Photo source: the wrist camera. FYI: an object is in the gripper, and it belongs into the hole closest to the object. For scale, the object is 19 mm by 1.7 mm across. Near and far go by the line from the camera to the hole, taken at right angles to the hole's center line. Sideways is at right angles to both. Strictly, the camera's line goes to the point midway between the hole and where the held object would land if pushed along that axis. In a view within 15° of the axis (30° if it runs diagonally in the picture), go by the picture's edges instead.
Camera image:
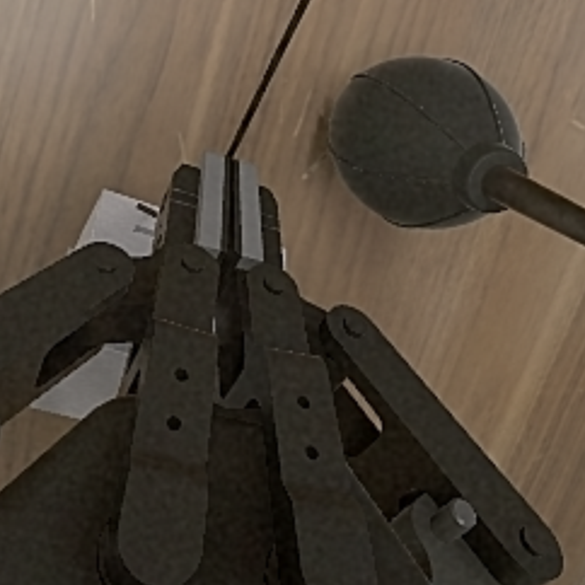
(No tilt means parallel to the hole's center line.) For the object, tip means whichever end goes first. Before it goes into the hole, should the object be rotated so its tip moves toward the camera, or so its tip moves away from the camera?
It should be rotated so its tip moves away from the camera.

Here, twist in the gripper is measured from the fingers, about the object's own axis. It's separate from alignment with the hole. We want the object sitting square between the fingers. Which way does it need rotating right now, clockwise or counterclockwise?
It needs rotating counterclockwise, by 15°.

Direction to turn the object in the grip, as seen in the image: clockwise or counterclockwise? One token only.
counterclockwise

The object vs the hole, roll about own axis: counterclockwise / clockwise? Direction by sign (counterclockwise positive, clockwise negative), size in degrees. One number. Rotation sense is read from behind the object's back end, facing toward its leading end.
-15
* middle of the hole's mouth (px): (165, 237)
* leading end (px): (163, 222)
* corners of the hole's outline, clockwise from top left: (135, 224), (195, 244), (194, 250), (134, 230)
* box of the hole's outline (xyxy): [134, 224, 195, 250]
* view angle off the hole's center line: 40°
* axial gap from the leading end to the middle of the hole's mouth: 5.9 mm
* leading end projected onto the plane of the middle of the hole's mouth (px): (157, 233)
